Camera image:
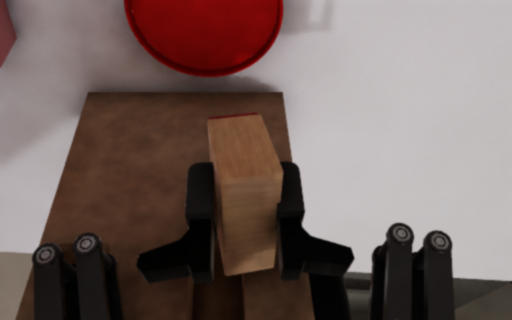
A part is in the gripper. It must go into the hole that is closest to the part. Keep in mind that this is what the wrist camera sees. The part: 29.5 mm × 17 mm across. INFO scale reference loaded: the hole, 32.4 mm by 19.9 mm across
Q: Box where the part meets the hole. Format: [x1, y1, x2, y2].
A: [70, 50, 340, 320]
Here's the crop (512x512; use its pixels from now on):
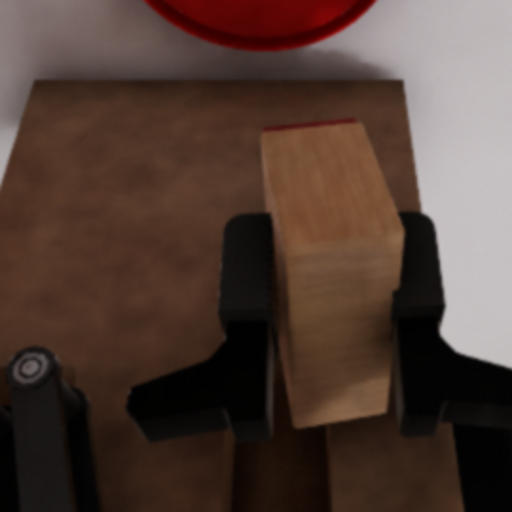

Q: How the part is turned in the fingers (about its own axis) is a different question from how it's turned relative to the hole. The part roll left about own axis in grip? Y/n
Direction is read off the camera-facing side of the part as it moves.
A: No

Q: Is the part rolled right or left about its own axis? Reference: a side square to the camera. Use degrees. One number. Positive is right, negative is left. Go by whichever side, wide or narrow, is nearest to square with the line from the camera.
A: +10.8

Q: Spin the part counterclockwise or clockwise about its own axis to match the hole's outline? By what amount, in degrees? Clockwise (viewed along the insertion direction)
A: 8.9° clockwise

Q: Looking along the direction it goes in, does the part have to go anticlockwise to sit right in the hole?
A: No

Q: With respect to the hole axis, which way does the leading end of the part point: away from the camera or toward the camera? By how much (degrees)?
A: 10.8° toward

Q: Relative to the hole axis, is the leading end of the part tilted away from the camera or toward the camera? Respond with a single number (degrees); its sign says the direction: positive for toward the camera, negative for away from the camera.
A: +10.8

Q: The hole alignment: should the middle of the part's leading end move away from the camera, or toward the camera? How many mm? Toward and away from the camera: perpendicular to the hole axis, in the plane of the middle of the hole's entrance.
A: 11.8 mm toward

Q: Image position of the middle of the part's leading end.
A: [326, 356]

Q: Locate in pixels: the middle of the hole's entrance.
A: [277, 437]

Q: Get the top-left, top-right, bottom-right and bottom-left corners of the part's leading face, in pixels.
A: [271, 305], [352, 293], [388, 414], [293, 431]

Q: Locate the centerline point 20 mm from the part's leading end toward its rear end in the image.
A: [326, 284]

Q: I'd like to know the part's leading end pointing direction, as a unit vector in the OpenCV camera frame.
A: [-0.02, 0.75, 0.66]

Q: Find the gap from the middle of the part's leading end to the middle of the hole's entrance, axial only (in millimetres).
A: 9.4

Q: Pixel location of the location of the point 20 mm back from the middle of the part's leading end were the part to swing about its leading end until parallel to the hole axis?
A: [328, 302]

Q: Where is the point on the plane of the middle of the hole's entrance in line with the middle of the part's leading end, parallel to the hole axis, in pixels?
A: [325, 377]
